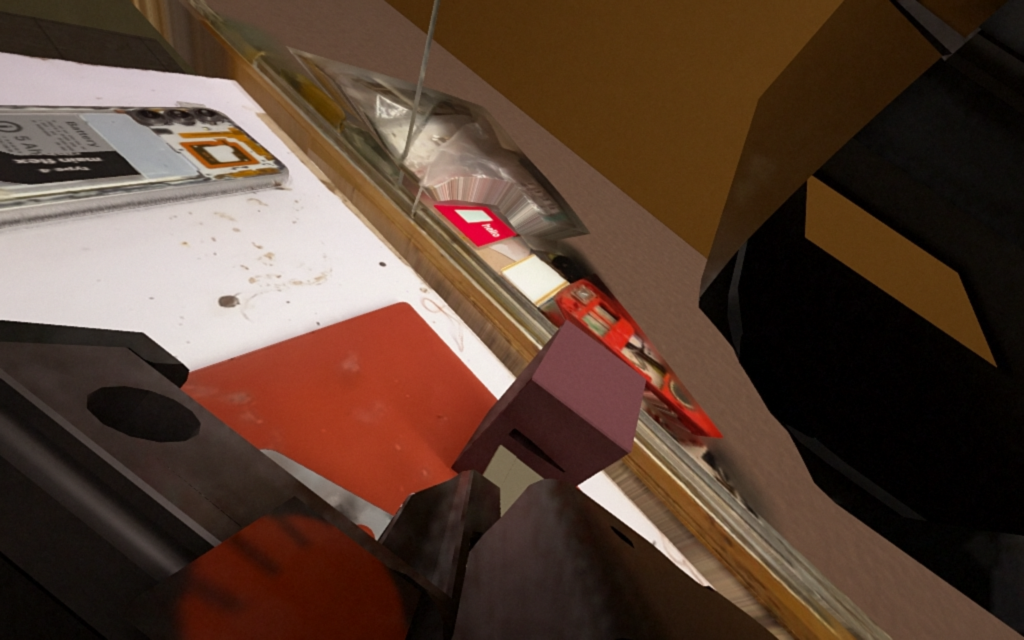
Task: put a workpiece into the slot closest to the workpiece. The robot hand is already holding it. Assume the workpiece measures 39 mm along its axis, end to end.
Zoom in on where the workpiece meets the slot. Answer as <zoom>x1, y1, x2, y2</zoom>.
<zoom>450, 360, 640, 550</zoom>
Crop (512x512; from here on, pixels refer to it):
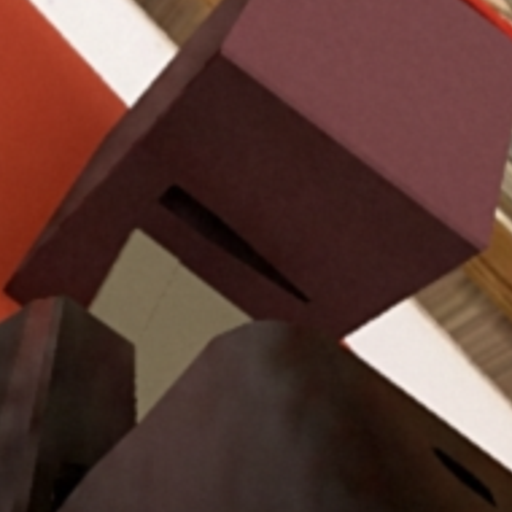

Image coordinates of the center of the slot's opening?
(236, 246)

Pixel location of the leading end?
(200, 280)

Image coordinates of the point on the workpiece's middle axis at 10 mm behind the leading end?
(166, 351)

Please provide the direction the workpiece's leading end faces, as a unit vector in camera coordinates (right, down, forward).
[0.40, -0.48, 0.79]

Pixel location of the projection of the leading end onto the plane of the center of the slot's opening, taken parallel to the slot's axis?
(235, 207)

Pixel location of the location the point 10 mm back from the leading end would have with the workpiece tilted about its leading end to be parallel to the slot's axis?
(166, 351)

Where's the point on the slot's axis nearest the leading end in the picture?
(202, 319)

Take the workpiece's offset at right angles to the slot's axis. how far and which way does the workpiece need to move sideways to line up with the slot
2.2 mm right

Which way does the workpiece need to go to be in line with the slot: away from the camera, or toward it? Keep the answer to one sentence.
It needs to go away from the camera.

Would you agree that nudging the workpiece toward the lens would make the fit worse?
Yes
